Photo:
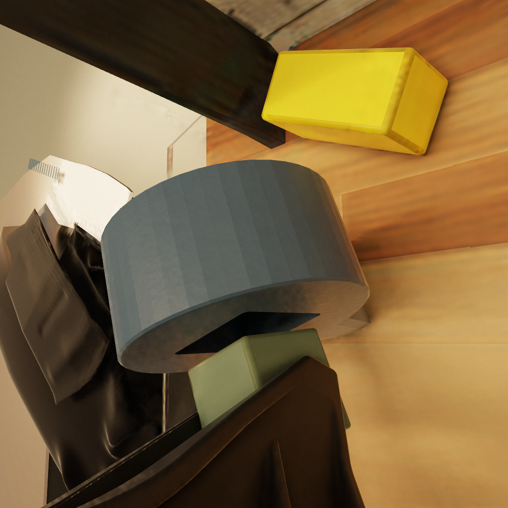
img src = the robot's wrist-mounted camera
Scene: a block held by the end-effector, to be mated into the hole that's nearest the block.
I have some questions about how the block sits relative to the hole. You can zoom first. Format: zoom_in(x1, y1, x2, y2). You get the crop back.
zoom_in(120, 228, 400, 508)
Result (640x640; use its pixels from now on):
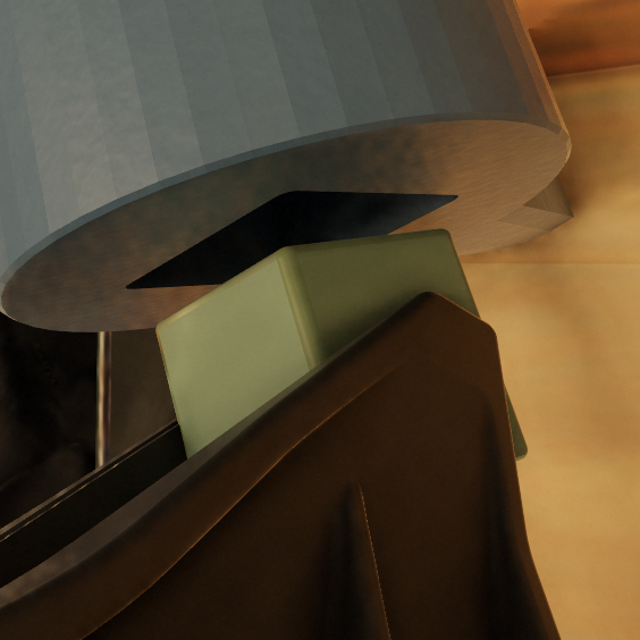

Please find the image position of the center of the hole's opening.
[293, 242]

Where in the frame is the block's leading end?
[300, 274]

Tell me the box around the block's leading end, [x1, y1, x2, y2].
[148, 223, 452, 324]

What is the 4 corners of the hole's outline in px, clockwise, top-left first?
[118, 290], [286, 190], [464, 194], [298, 279]

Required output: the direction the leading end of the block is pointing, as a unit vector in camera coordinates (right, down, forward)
[-0.29, -0.89, 0.36]

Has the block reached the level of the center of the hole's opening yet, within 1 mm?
no

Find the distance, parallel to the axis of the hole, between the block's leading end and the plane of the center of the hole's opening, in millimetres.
3.9 mm

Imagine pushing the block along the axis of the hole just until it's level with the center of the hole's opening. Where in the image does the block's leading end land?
[292, 245]

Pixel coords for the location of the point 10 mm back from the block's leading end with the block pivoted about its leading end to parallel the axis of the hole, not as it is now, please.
[320, 349]

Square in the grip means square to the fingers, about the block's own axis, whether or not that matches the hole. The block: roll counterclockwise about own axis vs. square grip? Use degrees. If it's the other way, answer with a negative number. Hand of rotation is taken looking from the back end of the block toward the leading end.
3.6

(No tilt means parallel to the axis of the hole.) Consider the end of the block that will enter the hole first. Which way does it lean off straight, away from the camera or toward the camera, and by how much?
Toward the camera, 1.8°

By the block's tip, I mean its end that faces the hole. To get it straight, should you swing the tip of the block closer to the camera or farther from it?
farther

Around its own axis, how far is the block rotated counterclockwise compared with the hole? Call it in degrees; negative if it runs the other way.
4.9
